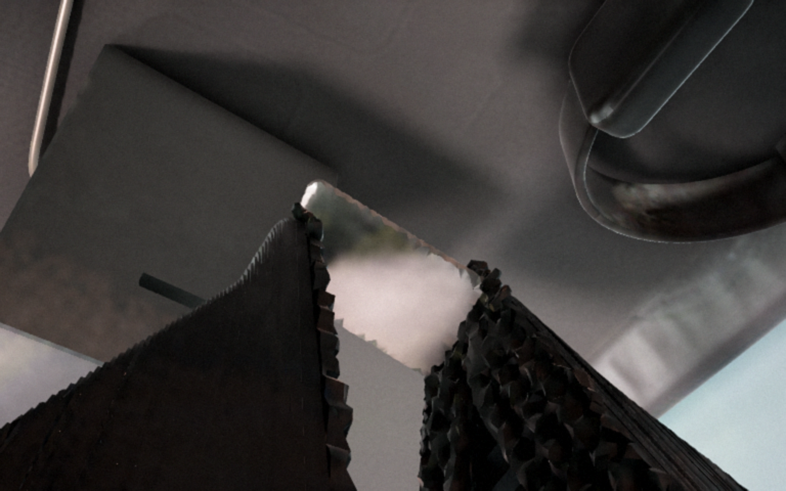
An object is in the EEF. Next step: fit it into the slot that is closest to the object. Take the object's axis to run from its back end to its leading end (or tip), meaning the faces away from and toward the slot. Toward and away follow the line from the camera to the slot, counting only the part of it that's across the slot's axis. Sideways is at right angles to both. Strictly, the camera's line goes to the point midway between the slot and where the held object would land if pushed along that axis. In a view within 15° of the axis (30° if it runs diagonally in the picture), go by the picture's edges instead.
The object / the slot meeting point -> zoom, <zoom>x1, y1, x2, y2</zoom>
<zoom>50, 41, 500, 491</zoom>
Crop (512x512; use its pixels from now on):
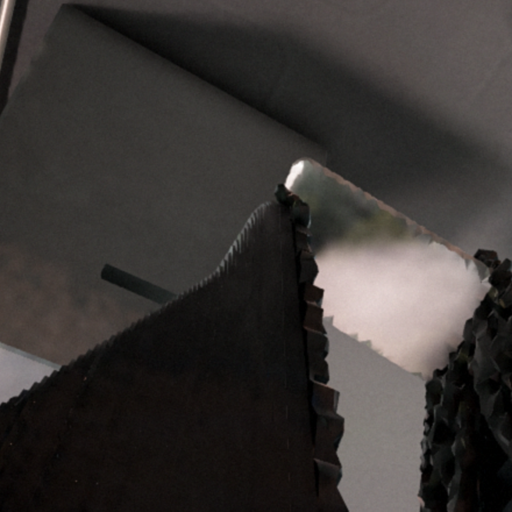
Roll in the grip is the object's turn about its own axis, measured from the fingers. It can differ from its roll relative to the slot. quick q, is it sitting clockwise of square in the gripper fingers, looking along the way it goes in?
yes
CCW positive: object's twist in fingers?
-24.5°
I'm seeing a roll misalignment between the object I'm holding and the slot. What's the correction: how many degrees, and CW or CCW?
27.1° CCW
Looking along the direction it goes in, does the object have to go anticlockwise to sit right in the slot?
Yes
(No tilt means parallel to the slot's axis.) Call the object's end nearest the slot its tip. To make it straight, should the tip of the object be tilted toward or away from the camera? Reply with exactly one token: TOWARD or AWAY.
AWAY
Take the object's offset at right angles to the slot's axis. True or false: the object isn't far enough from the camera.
True
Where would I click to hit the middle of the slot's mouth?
(190,309)
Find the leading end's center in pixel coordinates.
(339,328)
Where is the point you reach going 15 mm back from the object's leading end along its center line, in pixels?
(383,242)
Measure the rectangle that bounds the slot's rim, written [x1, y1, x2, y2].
[99, 262, 273, 352]
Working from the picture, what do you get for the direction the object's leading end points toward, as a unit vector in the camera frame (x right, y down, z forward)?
[-0.39, 0.78, 0.49]
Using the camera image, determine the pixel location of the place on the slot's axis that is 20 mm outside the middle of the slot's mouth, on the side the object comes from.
(250,239)
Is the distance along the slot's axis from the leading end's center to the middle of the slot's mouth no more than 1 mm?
no
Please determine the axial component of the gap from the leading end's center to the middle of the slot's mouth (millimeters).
32.1
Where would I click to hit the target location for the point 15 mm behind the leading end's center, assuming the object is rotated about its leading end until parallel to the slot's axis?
(406,264)
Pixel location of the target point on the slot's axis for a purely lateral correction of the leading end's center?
(290,191)
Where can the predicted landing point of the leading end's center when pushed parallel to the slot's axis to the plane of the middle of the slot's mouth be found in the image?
(224,439)
